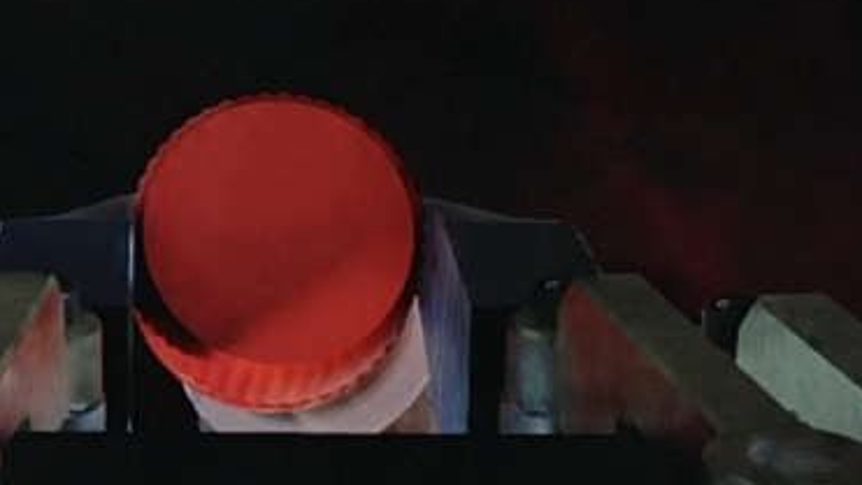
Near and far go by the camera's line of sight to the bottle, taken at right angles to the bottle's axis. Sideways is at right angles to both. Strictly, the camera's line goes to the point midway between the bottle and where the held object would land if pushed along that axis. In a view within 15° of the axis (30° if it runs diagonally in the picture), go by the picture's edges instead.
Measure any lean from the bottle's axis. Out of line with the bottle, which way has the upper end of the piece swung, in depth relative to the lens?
Toward the lens
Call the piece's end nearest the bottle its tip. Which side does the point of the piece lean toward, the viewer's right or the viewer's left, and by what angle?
The viewer's left, 11.1°
